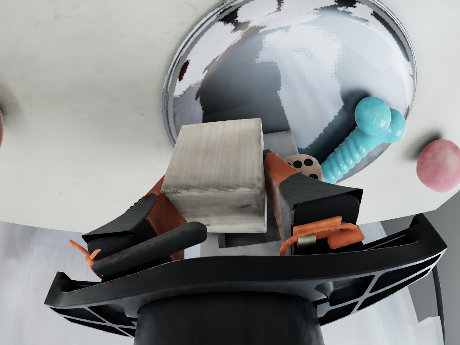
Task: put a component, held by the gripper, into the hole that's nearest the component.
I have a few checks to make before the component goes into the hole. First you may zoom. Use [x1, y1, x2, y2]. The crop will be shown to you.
[60, 100, 270, 310]
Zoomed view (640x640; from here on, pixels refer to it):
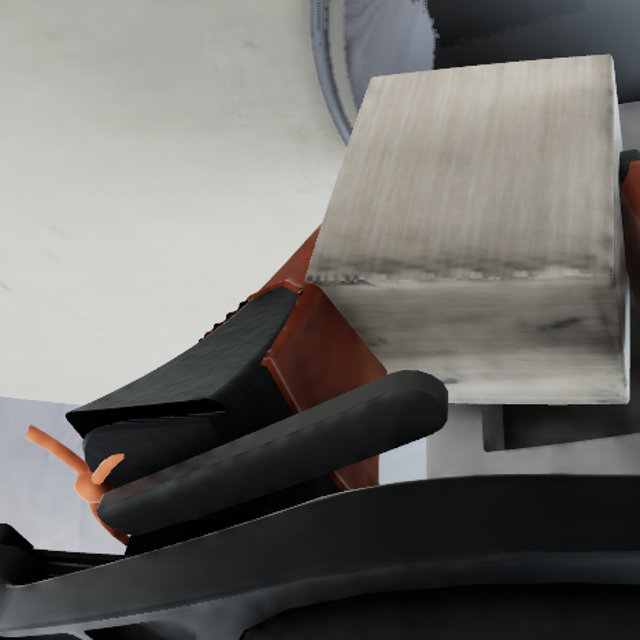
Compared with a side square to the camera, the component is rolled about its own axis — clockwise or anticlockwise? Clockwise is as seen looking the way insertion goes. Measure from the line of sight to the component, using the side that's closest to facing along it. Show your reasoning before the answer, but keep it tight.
Across its leading end, its midline runs from (418, 304) to (629, 300)
Square to the camera, that would run from (418, 338) to (622, 267)
So it's rolled about 21° clockwise
Final answer: clockwise
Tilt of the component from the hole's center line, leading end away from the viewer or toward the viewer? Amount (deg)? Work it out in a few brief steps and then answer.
If it were straight, the component would be seen about 30° from end-on
It's seen about 33° from end-on
Its back end leans 33 - 30 = 3° away from the viewer, so its leading end points toward the viewer
Final answer: toward, 3 deg
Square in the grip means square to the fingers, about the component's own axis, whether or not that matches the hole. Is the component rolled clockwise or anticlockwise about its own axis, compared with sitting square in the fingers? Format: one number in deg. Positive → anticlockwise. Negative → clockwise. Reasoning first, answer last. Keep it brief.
Across its leading end, its midline runs from (418, 304) to (629, 300)
Square in the fingers, that would run from (416, 322) to (627, 282)
So it's rolled about 11° clockwise
Final answer: -11
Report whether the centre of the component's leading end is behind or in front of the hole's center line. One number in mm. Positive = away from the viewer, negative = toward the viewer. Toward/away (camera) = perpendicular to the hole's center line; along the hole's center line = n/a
8.3
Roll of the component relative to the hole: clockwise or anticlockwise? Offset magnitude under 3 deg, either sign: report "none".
clockwise
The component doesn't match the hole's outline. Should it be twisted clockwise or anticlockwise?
anticlockwise
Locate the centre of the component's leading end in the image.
(520, 303)
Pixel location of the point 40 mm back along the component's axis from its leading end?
(479, 185)
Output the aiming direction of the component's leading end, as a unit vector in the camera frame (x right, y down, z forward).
[0.18, 0.61, 0.77]
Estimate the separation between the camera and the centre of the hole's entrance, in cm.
15.0 cm
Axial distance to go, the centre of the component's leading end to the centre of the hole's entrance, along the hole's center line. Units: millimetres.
4.3 mm
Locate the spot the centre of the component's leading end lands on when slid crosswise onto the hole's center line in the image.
(590, 317)
